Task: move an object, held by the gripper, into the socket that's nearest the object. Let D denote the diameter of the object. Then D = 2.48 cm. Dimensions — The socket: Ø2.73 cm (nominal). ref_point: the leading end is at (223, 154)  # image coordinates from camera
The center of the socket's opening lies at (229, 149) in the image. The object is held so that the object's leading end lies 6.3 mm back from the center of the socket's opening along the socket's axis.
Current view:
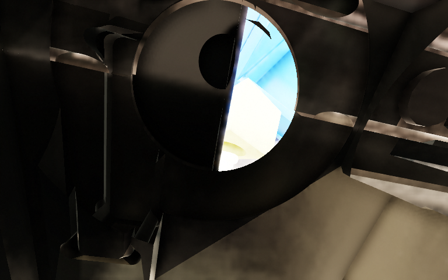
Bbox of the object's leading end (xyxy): [207, 150, 238, 158]
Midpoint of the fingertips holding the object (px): (216, 192)
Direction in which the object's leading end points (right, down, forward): [0.15, -0.93, 0.33]
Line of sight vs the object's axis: 76°
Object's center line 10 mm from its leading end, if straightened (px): (218, 166)
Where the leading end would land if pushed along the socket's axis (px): (225, 147)
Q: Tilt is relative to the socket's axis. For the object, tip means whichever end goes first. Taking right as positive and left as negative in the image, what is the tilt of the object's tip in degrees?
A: -10°
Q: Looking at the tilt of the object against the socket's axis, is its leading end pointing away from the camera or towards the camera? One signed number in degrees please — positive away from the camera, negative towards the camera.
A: -2
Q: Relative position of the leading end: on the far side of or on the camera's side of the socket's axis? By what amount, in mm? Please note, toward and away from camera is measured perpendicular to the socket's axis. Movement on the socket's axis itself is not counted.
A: Hard to tell from this view: somewhere between 3 mm to the camera's side and 7 mm to the far side. A closer look or another angle would help.
